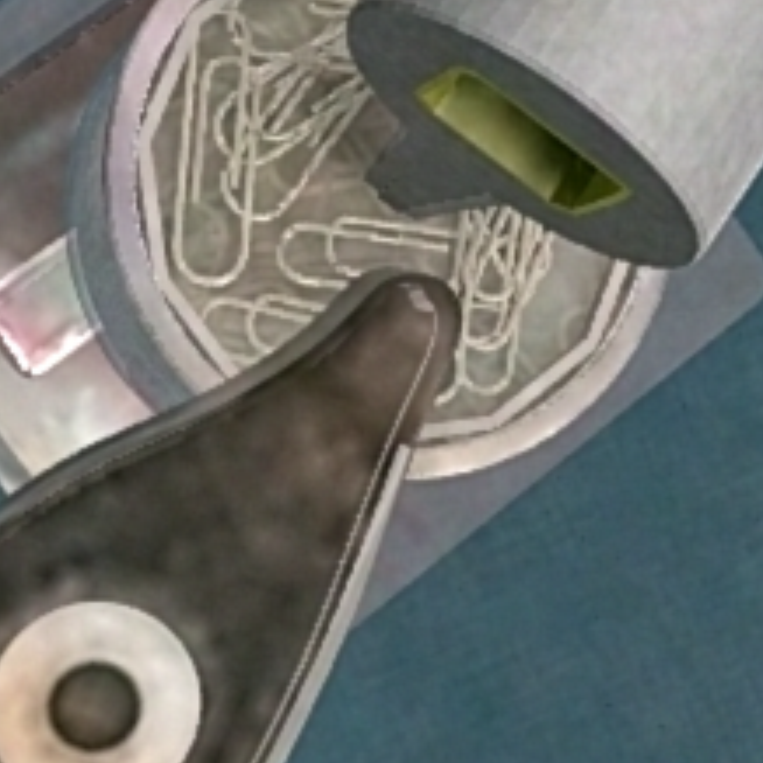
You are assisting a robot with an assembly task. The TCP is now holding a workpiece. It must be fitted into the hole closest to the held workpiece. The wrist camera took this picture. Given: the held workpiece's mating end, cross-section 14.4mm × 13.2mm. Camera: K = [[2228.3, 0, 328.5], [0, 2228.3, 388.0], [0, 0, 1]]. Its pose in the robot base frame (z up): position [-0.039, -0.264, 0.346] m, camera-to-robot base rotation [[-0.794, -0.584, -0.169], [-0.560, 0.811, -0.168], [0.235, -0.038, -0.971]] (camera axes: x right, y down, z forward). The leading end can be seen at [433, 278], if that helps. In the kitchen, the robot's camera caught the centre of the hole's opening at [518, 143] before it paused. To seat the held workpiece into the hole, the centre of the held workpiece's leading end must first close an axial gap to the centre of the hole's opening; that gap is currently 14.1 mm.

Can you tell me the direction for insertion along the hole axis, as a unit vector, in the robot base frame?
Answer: [0.00, -1.00, 0.00]

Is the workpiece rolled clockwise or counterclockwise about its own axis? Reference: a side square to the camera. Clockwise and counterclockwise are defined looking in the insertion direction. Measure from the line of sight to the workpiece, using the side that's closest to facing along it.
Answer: Clockwise

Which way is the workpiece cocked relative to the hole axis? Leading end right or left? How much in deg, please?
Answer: 4° right

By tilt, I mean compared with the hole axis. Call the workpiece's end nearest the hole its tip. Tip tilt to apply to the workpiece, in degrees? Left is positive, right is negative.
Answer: +4°

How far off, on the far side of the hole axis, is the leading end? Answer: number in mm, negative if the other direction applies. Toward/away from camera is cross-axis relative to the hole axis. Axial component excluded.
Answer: -2.1

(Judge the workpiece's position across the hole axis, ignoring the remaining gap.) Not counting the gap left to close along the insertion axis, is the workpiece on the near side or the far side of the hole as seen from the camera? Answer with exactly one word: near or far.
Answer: near

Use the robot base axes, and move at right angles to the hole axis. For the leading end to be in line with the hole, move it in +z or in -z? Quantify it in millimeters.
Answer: 2.2 mm -z

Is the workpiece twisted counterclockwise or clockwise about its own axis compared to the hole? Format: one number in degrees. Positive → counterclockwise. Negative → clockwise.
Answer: -3

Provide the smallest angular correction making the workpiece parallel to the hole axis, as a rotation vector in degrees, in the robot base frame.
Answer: [8, 0, 2]

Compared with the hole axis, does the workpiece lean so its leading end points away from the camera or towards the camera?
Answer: Towards

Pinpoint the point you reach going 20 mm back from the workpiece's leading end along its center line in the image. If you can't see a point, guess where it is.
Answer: [281, 470]

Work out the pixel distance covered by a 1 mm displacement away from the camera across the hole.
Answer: 3.6

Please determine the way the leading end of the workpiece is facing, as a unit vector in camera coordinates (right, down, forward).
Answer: [0.62, -0.78, 0.03]

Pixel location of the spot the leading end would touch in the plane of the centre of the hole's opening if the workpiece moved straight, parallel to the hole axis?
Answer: [528, 140]

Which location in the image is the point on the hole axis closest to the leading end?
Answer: [425, 279]

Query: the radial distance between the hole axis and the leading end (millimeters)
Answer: 2.2
